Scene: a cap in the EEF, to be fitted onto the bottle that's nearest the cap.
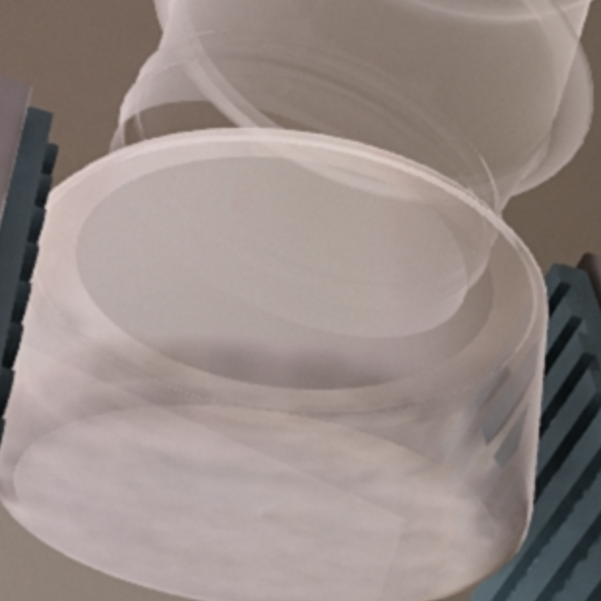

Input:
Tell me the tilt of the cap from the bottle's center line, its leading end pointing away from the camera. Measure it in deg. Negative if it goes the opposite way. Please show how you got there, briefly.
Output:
If it were straight, the cap would be seen about 63° from end-on
It's seen about 57° from end-on
Its rear end leans 63 - 57 = 6° towards the camera, so its leading end points away from the camera
=> 6

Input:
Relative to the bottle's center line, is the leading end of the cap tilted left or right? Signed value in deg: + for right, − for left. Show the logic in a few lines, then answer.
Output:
Leading end at (282, 287)
20 mm back along its center line: (252, 518)
If it were straight, that would be at (183, 508)
The difference has a component of 65.6 px right
At about 13.69 px/mm, that's 65.6 / 13.69 = 4.8 mm
Its rear end leans asin(4.8 / 20) = 14° that way, so its leading end points left
=> -14

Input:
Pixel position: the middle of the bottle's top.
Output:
(296, 200)

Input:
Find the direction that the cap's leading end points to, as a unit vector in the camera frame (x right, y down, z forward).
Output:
[0.11, -0.80, 0.60]

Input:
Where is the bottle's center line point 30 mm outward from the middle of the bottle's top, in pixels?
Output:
(149, 522)

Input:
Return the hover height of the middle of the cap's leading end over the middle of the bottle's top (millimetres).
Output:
8.1 mm

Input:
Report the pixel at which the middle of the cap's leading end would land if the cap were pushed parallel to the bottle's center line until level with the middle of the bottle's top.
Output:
(317, 209)
